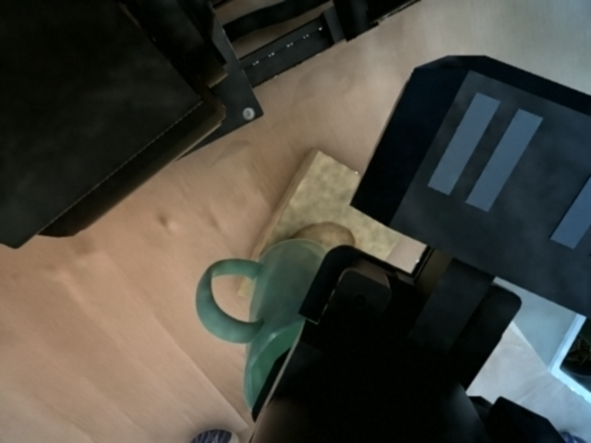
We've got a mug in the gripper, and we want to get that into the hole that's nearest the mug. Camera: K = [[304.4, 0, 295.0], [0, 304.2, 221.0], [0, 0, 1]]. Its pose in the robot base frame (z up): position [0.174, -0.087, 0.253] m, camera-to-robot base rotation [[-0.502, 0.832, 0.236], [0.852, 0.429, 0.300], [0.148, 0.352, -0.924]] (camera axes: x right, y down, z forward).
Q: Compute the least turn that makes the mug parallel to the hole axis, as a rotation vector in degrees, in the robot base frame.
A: [1, 0, 0]
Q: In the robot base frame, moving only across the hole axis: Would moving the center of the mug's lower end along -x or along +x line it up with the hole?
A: -x
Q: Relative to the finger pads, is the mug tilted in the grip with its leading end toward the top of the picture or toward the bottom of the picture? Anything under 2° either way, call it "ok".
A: Up
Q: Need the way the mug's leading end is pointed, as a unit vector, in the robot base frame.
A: [0.00, -0.02, -1.00]
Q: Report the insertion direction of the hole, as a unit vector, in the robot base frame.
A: [0.00, 0.00, -1.00]
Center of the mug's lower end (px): (295, 276)
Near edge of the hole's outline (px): (308, 224)
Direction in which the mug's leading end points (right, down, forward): [-0.16, -0.36, 0.92]
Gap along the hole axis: 10 mm
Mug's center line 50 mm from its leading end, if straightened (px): (306, 315)
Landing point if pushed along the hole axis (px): (293, 270)
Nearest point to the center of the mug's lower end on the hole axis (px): (323, 267)
